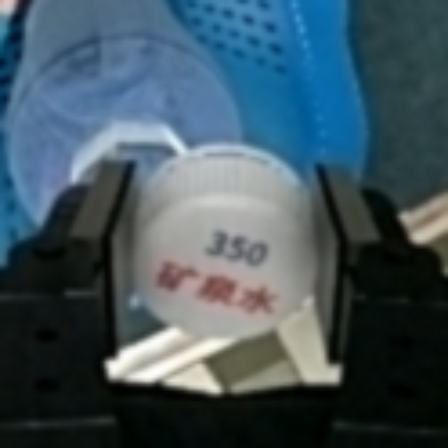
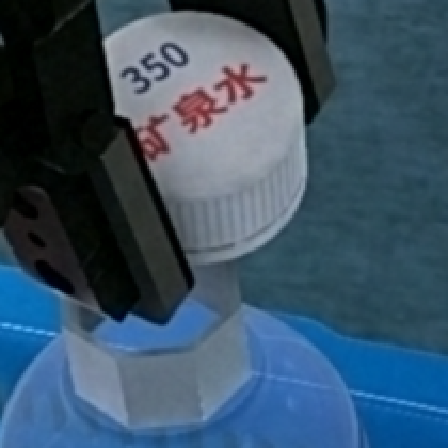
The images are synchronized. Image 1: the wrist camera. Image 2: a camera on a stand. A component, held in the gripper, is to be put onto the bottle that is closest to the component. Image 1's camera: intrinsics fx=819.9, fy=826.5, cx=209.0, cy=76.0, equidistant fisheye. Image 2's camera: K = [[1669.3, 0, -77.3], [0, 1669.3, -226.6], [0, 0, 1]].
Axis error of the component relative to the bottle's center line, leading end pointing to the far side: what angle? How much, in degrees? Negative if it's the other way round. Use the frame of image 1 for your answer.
-8
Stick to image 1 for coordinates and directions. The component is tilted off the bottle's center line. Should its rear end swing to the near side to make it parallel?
Yes
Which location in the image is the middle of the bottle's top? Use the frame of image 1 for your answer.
(140, 204)
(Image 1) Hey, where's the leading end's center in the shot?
(224, 218)
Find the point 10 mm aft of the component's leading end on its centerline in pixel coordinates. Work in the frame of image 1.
(224, 251)
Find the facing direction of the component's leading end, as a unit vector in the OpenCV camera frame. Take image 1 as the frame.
[0.01, -0.44, 0.90]
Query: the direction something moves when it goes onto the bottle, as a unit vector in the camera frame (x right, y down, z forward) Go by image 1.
[-0.18, -0.25, 0.95]
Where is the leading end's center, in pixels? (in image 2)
(191, 166)
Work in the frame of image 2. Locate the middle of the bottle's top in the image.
(148, 288)
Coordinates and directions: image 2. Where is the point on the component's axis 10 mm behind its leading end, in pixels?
(187, 125)
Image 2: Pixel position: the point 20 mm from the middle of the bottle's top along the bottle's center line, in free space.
(129, 180)
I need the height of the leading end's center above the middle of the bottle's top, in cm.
1.14 cm
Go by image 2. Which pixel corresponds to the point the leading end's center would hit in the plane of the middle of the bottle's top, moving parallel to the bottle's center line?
(201, 226)
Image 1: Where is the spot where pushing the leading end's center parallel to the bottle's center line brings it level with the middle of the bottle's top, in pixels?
(212, 195)
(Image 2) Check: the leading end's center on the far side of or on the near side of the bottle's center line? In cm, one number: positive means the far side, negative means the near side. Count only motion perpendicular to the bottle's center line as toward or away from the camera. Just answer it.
1.16
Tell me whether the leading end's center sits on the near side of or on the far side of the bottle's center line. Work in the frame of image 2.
Far side
